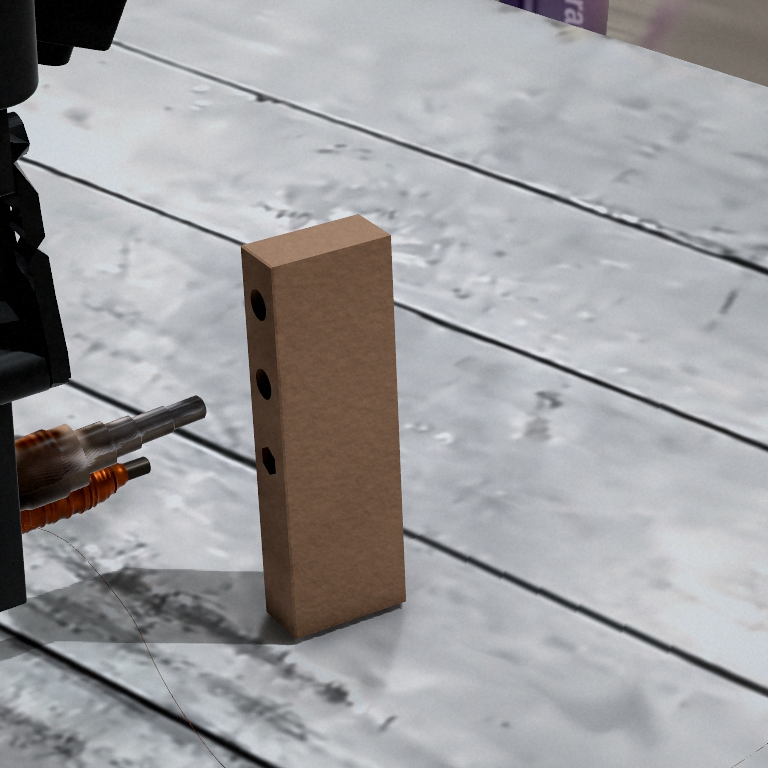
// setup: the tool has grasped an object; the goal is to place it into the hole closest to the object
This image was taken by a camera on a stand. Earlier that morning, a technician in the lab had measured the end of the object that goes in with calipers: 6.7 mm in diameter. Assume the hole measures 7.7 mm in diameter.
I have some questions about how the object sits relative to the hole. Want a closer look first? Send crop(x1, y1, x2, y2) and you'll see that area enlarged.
crop(130, 270, 370, 510)
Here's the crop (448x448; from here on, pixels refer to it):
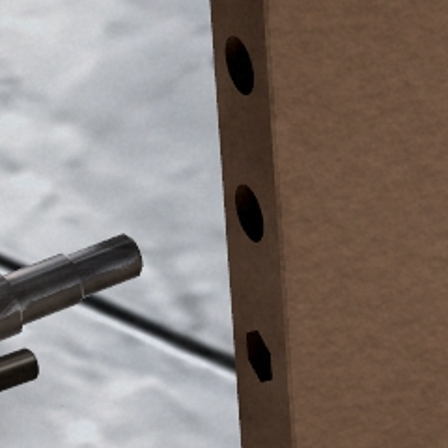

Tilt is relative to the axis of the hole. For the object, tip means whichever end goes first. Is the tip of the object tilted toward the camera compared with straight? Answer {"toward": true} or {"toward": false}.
{"toward": true}

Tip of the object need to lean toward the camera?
No

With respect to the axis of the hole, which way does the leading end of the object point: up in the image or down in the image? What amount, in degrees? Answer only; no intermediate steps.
up, 5°

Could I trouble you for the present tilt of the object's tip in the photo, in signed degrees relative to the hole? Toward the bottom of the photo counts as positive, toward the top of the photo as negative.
-5°

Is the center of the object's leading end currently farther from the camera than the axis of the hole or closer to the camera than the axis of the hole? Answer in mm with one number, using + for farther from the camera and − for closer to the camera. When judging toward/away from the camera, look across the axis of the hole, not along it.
4.8
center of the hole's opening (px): (249, 213)
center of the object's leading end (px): (135, 253)
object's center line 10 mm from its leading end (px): (63, 280)
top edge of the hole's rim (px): (240, 183)
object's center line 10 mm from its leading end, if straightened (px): (63, 274)
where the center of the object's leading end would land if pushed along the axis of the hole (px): (236, 223)
